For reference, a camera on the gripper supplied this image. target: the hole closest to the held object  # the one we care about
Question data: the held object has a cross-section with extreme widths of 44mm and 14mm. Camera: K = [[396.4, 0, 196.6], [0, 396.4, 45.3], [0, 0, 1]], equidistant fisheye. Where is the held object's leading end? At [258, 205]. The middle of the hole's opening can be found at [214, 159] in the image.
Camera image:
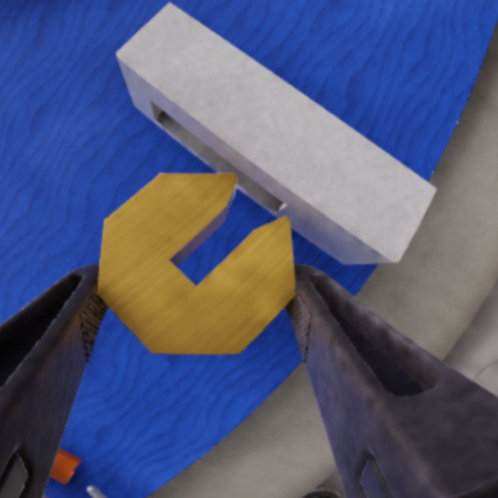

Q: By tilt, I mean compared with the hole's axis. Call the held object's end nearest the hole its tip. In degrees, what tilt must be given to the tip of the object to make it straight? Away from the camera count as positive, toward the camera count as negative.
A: -6°
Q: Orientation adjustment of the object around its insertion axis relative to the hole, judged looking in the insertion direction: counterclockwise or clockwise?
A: clockwise
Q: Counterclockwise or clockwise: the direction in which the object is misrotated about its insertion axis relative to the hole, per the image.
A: counterclockwise
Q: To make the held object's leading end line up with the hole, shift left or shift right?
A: left
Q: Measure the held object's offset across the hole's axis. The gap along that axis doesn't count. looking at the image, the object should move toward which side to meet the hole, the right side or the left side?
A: the left side
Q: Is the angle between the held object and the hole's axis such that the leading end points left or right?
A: right
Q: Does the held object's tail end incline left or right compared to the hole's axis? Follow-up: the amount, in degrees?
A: left, 6°
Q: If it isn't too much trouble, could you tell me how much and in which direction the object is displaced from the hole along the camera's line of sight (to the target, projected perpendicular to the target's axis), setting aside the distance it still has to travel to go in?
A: 3.8 mm toward the camera
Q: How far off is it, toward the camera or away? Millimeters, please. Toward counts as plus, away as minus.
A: +3.8 mm
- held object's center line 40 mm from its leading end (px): [141, 314]
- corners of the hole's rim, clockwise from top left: [149, 99], [287, 205], [275, 212], [155, 119]
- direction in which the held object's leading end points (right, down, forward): [0.71, -0.54, 0.46]
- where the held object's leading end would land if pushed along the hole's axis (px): [266, 195]
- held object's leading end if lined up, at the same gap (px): [206, 168]
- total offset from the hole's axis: 17.1 mm
